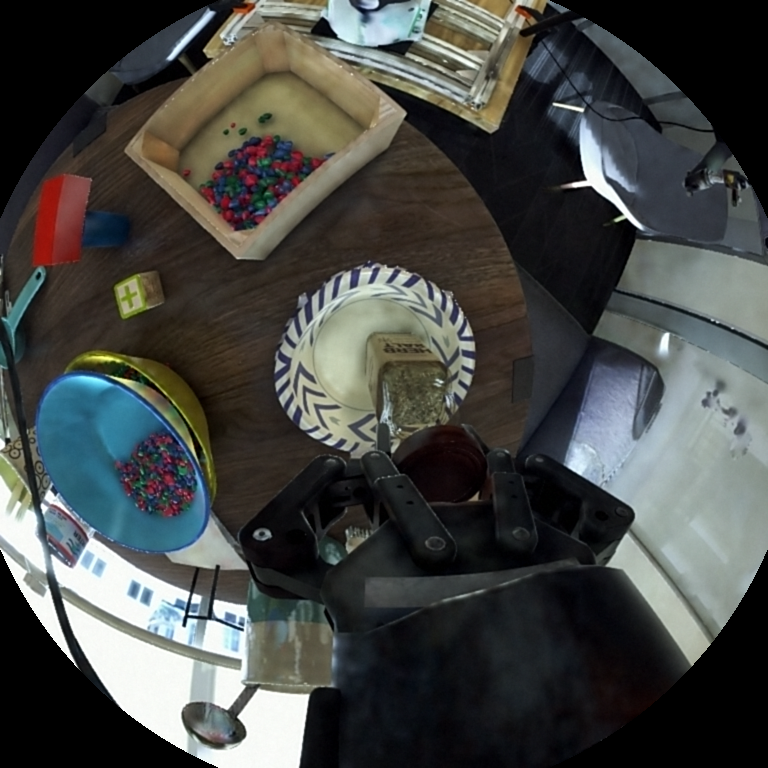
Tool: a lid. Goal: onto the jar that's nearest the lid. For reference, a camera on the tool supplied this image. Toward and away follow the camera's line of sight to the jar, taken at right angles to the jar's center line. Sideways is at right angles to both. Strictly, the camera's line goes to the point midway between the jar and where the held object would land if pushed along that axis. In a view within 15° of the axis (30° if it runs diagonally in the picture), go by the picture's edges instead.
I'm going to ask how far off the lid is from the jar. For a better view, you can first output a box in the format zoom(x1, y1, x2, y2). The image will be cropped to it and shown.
zoom(340, 370, 530, 560)
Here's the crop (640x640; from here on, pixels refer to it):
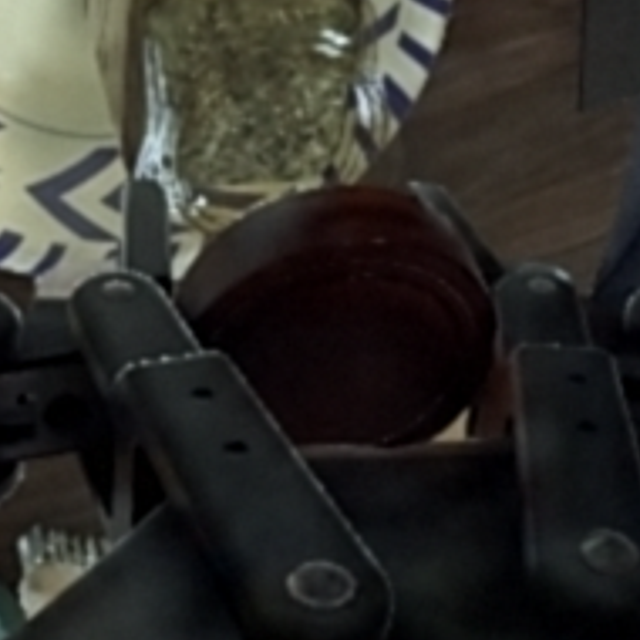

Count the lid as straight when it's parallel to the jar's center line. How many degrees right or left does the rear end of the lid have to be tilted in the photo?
8° right.

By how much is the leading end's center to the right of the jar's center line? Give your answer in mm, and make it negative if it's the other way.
-5.2

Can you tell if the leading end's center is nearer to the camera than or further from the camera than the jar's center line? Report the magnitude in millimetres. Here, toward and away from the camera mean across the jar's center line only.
further, 5.6 mm

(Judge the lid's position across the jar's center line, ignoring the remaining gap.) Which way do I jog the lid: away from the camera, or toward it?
toward
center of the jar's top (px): [293, 175]
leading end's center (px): [325, 312]
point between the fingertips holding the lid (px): [279, 227]
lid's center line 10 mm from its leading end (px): [338, 361]
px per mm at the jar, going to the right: 6.5
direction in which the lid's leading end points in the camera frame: [-0.02, -0.42, 0.91]
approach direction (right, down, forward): [-0.16, -0.41, 0.90]
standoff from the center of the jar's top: 24.3 mm
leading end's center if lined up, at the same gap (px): [345, 268]
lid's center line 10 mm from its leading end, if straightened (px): [349, 359]
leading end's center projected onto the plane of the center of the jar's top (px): [277, 216]
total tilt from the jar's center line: 9 degrees
